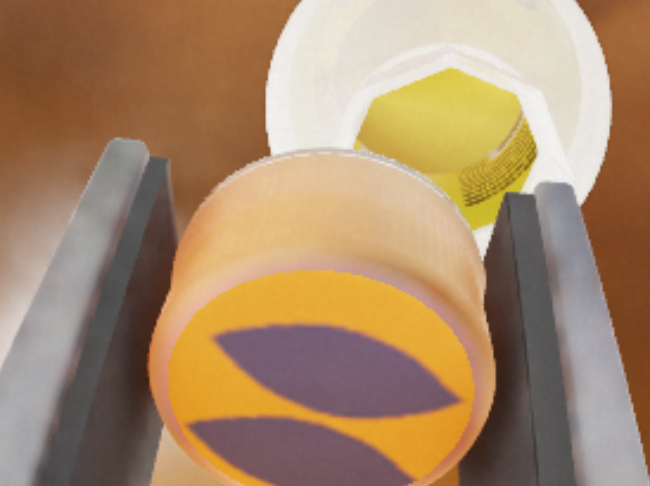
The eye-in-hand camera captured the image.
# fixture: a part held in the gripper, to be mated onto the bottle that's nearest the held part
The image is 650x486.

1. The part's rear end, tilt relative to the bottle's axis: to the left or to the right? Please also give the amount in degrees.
right, 5.2°
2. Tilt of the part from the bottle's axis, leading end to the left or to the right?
left
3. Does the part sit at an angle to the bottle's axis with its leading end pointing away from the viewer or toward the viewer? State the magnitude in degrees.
toward, 8.1°
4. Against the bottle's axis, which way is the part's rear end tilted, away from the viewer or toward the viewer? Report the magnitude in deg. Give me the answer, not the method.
away, 8.1°
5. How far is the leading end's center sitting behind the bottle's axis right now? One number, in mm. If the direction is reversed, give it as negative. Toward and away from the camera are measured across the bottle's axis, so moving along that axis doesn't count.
12.7
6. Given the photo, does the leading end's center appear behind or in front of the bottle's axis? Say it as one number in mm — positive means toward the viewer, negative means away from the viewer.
-12.7
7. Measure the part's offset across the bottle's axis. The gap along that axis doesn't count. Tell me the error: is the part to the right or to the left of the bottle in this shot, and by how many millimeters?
To the left, 11.6 millimeters
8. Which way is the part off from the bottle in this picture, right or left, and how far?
Left, 11.6 mm
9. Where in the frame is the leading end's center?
(329, 288)
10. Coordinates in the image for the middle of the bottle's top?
(449, 180)
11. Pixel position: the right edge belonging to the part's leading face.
(480, 301)
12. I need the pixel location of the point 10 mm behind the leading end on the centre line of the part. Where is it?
(324, 339)
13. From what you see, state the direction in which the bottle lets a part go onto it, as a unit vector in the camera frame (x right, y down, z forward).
[0.11, -0.09, 0.99]
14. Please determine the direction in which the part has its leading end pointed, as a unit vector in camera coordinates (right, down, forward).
[0.04, -0.24, 0.97]
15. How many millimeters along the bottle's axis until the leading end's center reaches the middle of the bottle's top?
Unclear when looking along the axis: probably 2 to 13 mm. A look from the side would help.
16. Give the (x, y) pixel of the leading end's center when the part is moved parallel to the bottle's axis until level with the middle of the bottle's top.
(335, 270)
